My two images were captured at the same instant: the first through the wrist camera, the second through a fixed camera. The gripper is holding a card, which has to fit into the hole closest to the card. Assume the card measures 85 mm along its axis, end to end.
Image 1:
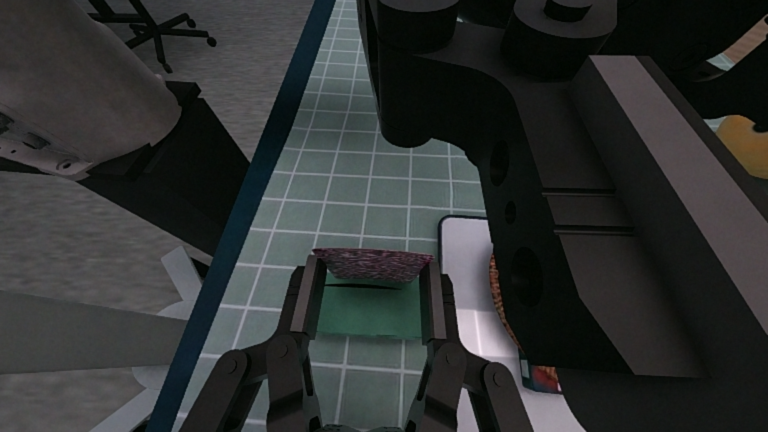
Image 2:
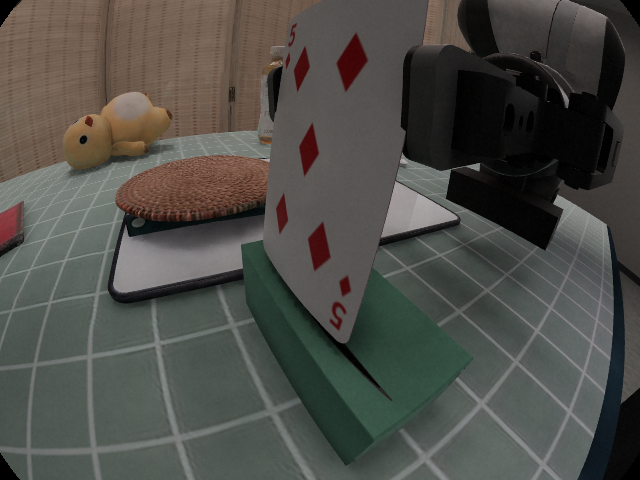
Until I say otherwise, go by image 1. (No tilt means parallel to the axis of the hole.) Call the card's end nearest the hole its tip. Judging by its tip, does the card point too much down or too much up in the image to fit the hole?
up

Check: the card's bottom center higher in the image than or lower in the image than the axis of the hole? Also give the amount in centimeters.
Higher, 0.29 cm

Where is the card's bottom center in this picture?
(373, 280)

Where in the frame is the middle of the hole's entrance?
(358, 285)

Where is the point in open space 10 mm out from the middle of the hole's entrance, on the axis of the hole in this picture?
(357, 282)

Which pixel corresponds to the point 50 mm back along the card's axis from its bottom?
(373, 266)

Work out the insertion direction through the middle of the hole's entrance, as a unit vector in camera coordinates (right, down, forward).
[0.01, 0.48, 0.88]

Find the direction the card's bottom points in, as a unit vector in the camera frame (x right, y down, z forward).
[-0.04, 0.39, 0.92]

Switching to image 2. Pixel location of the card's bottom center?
(292, 287)

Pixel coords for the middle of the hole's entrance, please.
(319, 319)

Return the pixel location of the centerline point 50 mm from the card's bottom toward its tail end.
(315, 121)

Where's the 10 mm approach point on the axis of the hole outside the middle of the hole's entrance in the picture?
(322, 296)

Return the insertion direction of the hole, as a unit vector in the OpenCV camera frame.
[-0.10, 0.84, 0.53]

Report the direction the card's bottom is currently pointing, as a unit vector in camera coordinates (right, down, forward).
[-0.15, 0.89, 0.44]

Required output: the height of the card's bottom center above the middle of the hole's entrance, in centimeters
0.48 cm

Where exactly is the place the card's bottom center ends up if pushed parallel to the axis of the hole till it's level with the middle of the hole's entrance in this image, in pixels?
(291, 298)

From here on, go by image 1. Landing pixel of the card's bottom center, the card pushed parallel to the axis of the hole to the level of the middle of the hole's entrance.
(373, 281)

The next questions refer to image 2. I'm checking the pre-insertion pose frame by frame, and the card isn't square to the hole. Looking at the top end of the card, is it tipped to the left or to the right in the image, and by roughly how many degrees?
To the right, about 3°

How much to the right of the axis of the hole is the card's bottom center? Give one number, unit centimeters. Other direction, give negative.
-0.92

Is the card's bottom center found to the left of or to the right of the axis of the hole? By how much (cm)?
Left, 0.92 cm
